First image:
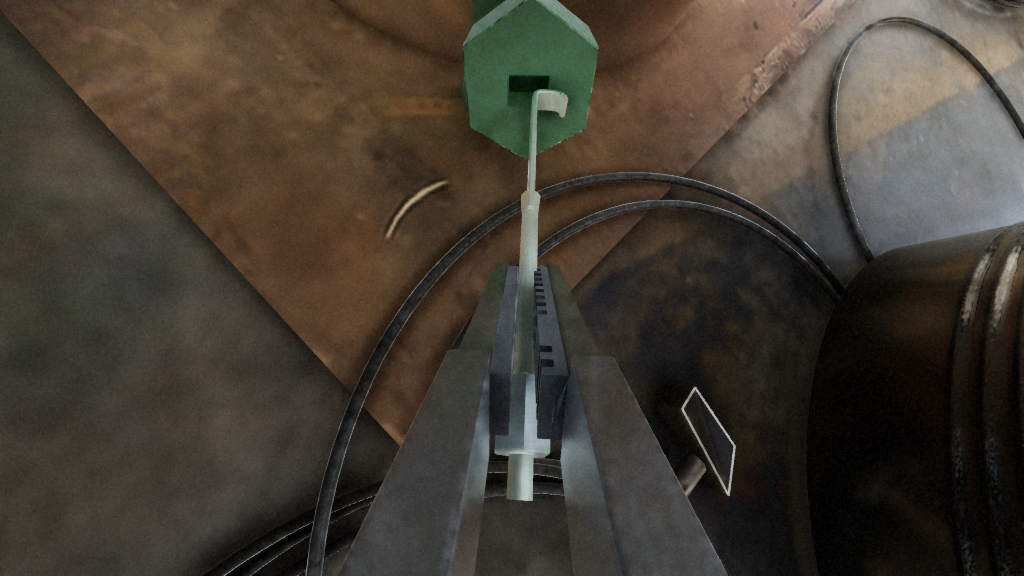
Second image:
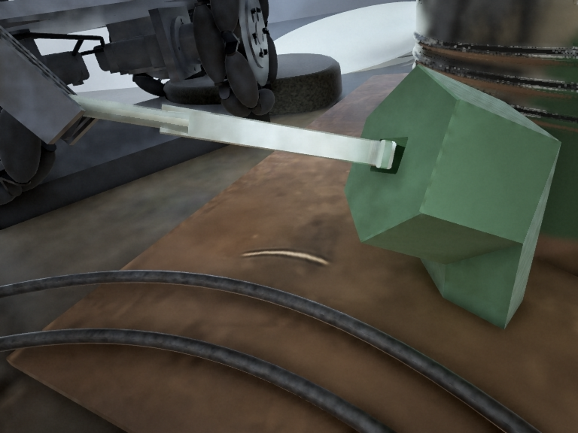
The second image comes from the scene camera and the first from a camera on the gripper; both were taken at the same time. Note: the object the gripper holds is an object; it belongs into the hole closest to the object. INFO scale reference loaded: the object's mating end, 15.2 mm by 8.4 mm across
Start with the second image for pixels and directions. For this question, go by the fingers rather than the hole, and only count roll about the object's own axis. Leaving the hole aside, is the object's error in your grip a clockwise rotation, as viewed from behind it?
Yes
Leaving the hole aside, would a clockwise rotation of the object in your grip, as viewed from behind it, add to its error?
Yes
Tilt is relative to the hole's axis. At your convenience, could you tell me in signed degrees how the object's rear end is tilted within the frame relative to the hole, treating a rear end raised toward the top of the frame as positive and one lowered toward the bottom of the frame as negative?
-9°
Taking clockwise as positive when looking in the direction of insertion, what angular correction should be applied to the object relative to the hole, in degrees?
-3°
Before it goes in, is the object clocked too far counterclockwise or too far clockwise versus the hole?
clockwise
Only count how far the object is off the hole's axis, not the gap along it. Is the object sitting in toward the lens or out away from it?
in
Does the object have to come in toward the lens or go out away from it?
out
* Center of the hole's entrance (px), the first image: (528, 91)
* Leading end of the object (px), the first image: (548, 99)
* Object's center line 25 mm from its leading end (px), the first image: (549, 132)
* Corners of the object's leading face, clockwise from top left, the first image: (536, 87), (564, 90), (560, 109), (534, 107)
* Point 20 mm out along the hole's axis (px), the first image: (528, 109)
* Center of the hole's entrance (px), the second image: (387, 155)
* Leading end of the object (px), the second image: (388, 155)
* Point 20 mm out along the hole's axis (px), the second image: (337, 137)
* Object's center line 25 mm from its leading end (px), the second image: (315, 143)
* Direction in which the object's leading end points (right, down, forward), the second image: [0.96, 0.10, 0.24]
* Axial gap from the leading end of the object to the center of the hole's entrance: 4.6 mm
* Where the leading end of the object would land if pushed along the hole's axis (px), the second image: (400, 159)
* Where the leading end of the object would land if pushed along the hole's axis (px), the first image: (548, 95)
